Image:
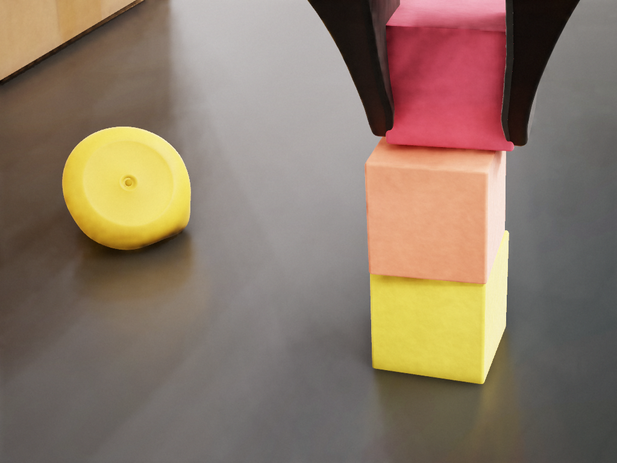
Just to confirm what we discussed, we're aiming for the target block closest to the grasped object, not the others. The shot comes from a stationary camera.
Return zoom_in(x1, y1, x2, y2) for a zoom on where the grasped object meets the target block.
zoom_in(300, 0, 560, 260)
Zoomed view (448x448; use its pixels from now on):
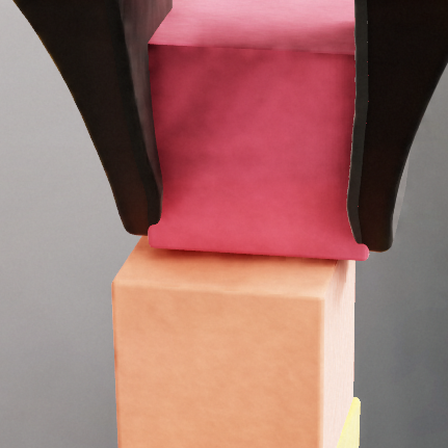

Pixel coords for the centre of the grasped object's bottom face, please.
(269, 215)

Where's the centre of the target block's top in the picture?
(236, 247)

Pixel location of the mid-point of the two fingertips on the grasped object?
(265, 206)

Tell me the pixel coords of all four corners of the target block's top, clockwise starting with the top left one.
(158, 204), (358, 215), (325, 297), (108, 282)

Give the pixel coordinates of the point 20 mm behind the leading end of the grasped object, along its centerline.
(271, 103)

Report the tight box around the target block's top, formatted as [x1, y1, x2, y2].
[108, 204, 358, 297]

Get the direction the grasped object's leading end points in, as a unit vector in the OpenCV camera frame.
[0.04, 0.88, 0.46]

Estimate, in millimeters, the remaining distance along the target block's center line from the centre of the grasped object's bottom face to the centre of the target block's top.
1.4 mm

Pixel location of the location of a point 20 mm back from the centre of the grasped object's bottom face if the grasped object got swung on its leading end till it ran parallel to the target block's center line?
(269, 103)

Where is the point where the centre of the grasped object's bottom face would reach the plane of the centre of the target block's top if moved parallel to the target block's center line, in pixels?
(268, 223)

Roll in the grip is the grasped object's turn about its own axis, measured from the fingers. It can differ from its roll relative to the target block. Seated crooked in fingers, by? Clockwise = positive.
-2°

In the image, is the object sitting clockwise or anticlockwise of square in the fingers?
anticlockwise

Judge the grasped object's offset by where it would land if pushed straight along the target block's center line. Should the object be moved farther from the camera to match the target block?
No

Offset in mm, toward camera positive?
-11.0 mm

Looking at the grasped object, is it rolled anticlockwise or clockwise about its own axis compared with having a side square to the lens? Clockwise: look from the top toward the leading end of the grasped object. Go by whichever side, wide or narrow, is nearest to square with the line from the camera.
Clockwise

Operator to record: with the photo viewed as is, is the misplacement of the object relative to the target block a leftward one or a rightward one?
Rightward

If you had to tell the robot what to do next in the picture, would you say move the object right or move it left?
I'd say move it left.

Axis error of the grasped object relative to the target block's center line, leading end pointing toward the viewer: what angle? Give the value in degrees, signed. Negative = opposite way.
-1

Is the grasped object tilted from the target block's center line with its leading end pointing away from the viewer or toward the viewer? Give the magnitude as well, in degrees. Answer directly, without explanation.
1° away

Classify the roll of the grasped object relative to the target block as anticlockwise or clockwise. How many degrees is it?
3° anticlockwise

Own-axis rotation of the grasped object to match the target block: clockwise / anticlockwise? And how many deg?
3° clockwise

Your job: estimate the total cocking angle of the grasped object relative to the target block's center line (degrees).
2
